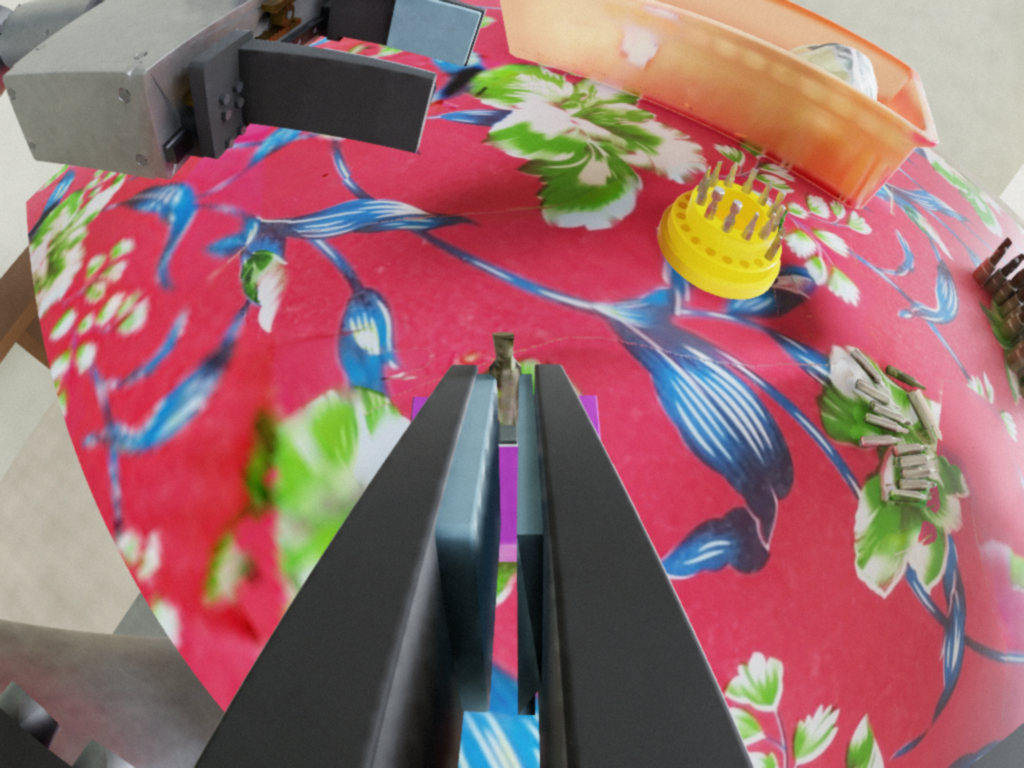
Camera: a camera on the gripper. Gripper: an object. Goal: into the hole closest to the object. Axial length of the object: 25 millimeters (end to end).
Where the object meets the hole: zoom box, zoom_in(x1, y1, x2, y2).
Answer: zoom_in(380, 340, 590, 550)
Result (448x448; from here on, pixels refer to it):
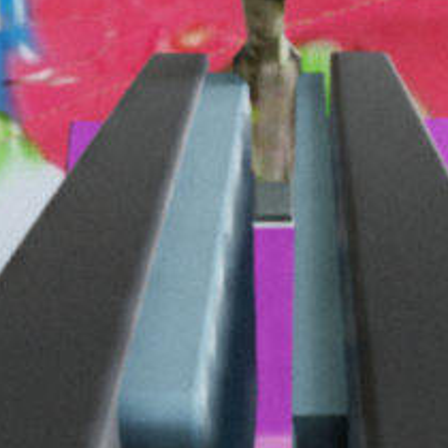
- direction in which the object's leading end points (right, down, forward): [0.02, 0.49, 0.87]
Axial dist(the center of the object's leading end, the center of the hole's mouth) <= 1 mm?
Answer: no
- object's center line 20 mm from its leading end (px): (265, 31)
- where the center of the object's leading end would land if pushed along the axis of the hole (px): (275, 231)
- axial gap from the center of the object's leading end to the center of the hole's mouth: 17.3 mm
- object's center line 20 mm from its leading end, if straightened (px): (269, 39)
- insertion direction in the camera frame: [0.01, 0.46, 0.89]
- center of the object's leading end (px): (273, 162)
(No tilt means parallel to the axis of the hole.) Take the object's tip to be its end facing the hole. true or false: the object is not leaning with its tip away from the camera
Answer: true
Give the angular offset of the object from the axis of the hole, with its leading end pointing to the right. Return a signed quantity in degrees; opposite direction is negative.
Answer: 1
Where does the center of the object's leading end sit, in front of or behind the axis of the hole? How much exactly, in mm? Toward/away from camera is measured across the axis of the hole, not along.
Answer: in front, 4.2 mm
